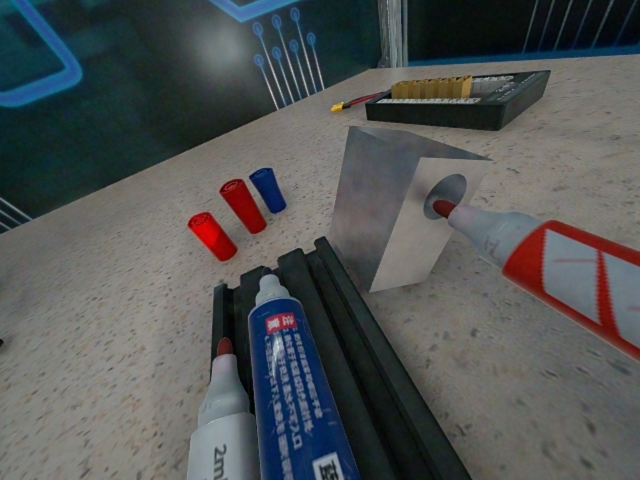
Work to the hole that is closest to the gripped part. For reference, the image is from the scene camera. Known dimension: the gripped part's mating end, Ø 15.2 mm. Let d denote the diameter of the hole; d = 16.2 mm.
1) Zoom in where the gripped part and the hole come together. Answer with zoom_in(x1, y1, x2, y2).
zoom_in(310, 130, 640, 460)
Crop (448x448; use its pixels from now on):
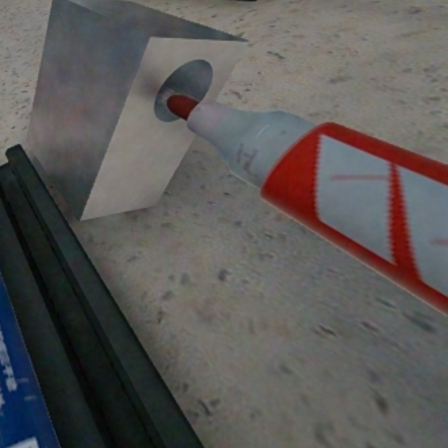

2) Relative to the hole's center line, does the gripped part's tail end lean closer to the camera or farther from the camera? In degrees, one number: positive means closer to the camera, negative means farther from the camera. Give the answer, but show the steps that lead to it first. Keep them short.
Leading end at (168, 99)
30 mm back along its center line: (323, 176)
If it were straight, that would be at (308, 187)
The difference has a component of 2.1 px farther from the camera
At about 2.08 px/mm, that's 2.1 / 2.08 = 1.0 mm
Its tail end leans asin(1.0 / 30) = 2° that way, so its leading end points closer to the camera
Answer: -2

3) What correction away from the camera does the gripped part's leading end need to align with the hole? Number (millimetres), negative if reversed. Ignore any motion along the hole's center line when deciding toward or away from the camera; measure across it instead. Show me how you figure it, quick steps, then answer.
Leading end at (168, 99), hole at (183, 92)
Gap along the axis ≈ 1.5 mm
Pushed straight in, it lands at (163, 96)
Its miss has a component of 13.1 px closer to the camera
Scale that way ≈ 2.63 px/mm
Offset = 13.1 / 2.63 = 5.0 mm
Answer: 5.0

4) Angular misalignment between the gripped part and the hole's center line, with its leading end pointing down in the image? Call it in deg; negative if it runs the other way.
4

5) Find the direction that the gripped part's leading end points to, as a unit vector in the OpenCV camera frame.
[-0.39, -0.52, 0.76]

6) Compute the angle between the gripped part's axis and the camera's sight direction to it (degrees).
56°
